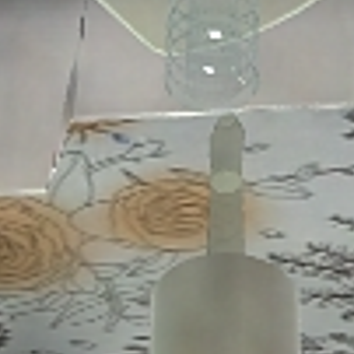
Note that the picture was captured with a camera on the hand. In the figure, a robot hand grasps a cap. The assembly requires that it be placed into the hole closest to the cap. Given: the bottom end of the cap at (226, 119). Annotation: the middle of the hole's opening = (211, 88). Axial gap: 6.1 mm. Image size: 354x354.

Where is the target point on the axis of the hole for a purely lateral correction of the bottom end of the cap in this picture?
(210, 129)

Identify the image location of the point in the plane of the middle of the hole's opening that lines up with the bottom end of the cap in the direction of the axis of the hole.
(227, 77)

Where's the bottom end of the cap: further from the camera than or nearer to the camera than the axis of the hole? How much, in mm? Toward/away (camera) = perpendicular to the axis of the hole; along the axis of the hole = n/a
nearer, 2 mm

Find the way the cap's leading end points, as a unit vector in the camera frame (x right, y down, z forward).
[0.01, -0.79, 0.61]

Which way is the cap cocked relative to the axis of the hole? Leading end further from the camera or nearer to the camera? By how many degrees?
further, 9 deg

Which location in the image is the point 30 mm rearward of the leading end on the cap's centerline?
(224, 321)
